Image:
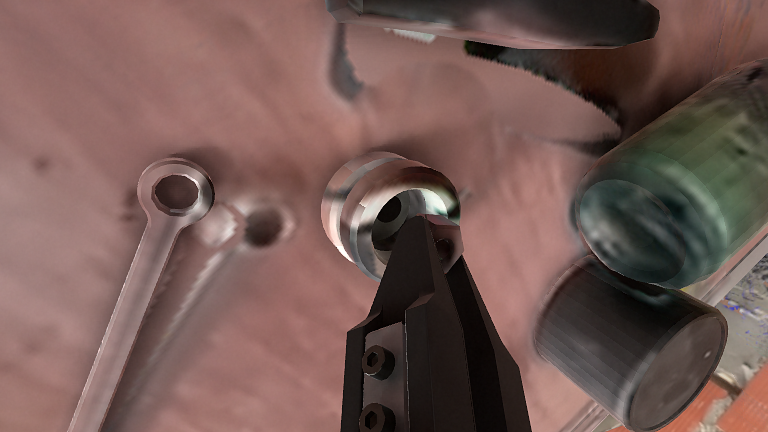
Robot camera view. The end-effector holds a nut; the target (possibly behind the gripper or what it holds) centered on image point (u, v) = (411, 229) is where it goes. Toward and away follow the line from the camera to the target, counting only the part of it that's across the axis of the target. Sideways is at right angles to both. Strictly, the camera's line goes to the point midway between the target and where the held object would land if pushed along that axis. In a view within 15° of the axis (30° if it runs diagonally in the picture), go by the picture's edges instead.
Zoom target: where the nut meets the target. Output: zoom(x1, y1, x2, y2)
zoom(320, 130, 500, 310)
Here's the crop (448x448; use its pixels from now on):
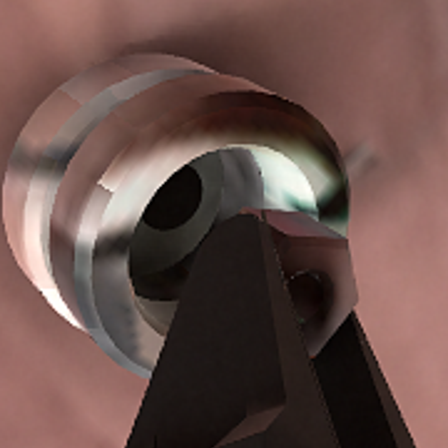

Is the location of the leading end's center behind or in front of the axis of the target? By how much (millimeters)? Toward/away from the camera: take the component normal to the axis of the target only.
In front, 2 mm

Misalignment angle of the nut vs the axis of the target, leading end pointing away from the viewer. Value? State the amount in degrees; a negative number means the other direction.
0

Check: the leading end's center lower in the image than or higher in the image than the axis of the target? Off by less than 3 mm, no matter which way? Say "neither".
neither
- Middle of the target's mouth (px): (226, 248)
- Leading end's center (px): (253, 265)
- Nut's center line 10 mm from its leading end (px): (304, 302)
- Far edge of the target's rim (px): (289, 297)
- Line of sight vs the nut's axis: 40 degrees
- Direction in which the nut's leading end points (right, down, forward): [-0.45, -0.34, 0.83]
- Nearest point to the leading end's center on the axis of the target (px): (262, 276)
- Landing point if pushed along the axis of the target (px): (218, 238)
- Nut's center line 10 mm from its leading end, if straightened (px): (303, 303)
